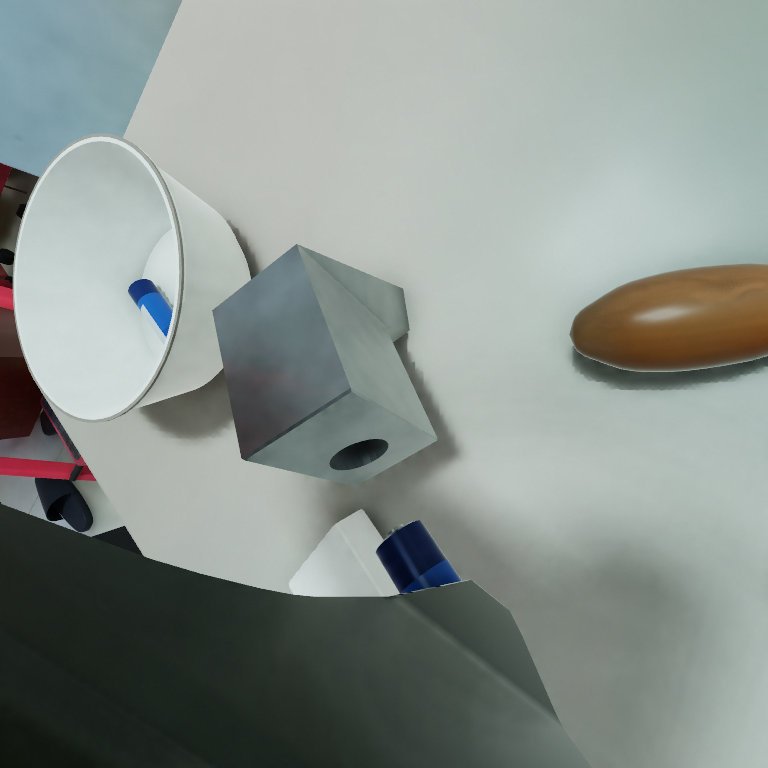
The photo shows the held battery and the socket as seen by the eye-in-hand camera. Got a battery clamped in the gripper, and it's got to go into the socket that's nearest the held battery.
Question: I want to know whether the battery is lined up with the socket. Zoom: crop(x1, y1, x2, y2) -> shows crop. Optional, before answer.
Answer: crop(260, 380, 500, 620)
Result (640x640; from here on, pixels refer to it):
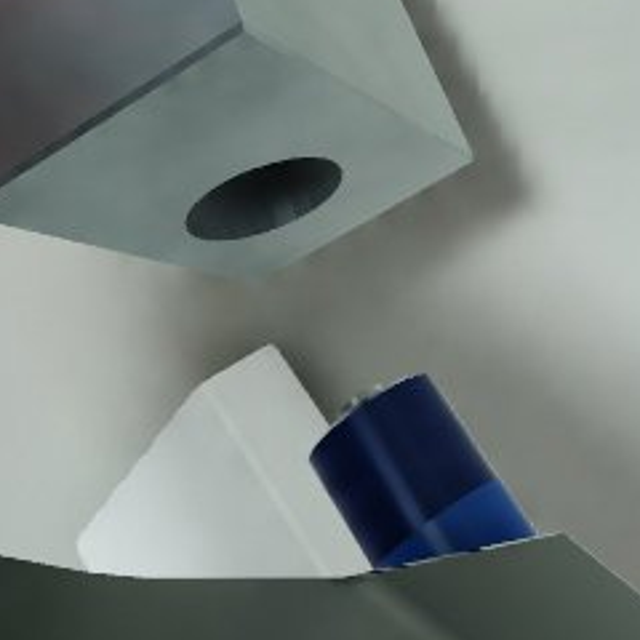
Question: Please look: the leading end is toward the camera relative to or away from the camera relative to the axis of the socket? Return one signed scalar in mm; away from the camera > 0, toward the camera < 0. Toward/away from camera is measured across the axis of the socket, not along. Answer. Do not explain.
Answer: -0.2
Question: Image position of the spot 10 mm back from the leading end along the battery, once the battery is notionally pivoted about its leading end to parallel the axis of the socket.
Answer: (396, 504)
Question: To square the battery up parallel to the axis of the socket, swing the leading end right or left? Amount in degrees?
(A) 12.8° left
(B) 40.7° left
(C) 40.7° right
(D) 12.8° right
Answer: D
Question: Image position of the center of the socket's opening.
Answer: (265, 200)
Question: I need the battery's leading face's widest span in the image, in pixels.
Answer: 124 px
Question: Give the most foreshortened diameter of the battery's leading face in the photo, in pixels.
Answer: 27 px
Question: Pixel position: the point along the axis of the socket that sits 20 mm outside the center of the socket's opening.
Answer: (328, 378)
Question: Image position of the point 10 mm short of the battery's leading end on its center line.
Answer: (417, 493)
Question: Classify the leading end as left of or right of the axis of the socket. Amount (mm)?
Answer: Right, 2.1 mm
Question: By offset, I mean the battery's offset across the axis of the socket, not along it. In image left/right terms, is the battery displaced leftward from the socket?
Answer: No
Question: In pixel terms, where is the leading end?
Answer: (358, 400)
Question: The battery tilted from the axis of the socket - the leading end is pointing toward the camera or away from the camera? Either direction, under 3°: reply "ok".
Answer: ok
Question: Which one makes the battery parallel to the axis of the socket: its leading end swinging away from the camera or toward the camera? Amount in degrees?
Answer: Toward, 0.3°
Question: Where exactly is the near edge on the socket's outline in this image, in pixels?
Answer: (252, 168)
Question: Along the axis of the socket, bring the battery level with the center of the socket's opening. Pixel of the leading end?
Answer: (283, 193)
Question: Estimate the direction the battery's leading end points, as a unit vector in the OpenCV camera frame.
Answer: [-0.54, -0.70, 0.47]
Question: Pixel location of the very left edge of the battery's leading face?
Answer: (307, 436)
